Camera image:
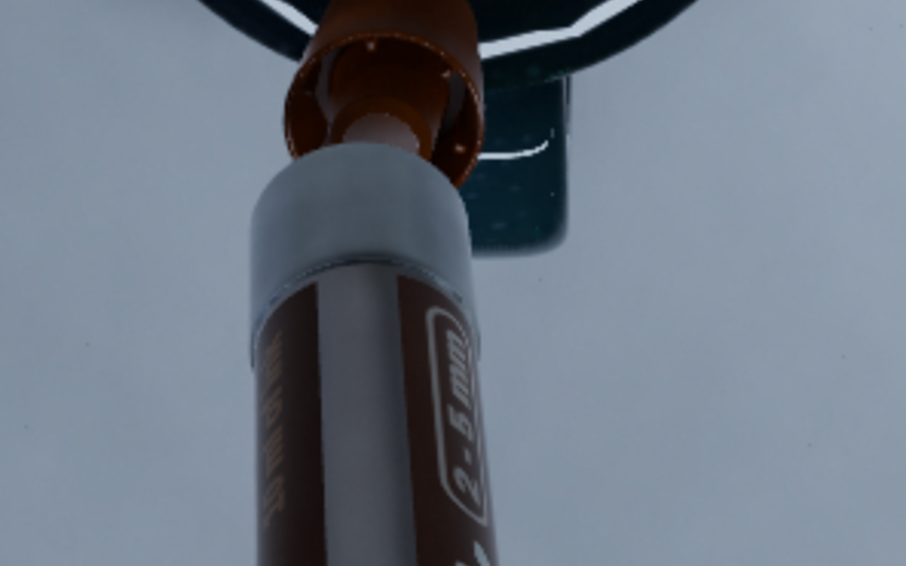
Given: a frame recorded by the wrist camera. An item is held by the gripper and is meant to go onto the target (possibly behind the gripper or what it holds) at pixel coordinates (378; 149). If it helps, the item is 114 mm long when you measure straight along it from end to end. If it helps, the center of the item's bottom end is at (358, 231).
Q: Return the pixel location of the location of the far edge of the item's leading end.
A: (338, 317)
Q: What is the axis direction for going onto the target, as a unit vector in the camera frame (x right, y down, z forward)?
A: [0.06, -0.46, 0.89]
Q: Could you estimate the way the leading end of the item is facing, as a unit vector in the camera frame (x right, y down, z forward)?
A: [-0.05, -0.62, 0.78]
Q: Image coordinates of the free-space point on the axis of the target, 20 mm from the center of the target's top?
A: (359, 245)
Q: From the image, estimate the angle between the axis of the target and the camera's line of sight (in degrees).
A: 23°
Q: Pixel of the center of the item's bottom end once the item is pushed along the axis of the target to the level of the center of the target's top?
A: (375, 150)
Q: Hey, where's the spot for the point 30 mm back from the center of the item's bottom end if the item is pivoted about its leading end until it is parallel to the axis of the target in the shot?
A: (324, 403)
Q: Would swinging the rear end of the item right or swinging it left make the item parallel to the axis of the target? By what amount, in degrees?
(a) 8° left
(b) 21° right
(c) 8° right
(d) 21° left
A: a
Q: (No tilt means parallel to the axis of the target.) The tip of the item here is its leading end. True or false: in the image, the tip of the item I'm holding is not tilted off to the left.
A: False
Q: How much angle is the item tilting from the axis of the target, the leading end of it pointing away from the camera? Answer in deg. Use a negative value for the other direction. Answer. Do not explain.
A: -10
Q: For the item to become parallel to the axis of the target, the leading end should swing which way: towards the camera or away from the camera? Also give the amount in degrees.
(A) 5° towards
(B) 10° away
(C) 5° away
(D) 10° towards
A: B
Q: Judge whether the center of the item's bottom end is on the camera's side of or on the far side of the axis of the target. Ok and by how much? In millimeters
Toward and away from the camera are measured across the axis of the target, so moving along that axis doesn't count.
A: Far side, 0.2 mm
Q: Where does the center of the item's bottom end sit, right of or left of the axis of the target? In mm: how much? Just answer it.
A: Left, 0.3 mm
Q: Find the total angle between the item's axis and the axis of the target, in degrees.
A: 13°
